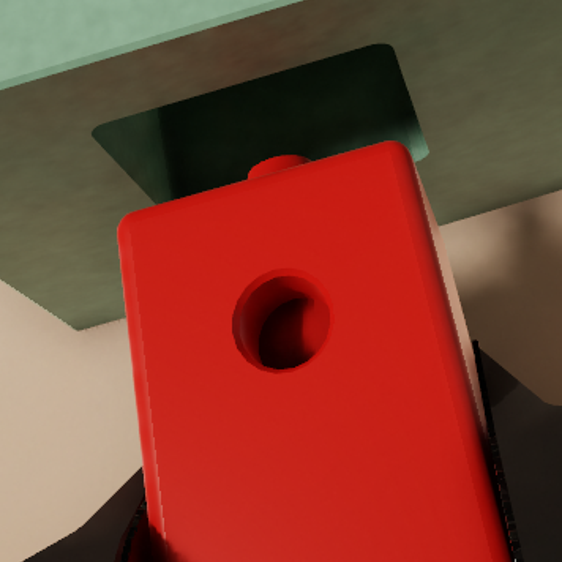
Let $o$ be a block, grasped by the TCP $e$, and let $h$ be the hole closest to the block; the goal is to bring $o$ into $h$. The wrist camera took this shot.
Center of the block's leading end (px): (279, 164)
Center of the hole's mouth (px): (274, 144)
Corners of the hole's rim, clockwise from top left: (84, 128), (390, 39), (431, 157), (180, 230)
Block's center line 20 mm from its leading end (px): (308, 313)
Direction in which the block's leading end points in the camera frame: [-0.20, -0.81, 0.55]
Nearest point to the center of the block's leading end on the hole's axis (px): (276, 156)
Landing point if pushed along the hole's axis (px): (276, 152)
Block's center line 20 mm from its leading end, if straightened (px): (310, 314)

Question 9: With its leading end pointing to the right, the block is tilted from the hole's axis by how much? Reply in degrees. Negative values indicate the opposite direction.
1

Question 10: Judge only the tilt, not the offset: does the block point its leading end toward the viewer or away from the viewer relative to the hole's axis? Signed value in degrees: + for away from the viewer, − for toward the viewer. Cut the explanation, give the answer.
1

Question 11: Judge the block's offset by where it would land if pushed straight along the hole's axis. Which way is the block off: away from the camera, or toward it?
away

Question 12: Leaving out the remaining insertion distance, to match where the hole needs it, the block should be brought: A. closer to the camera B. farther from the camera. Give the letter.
A
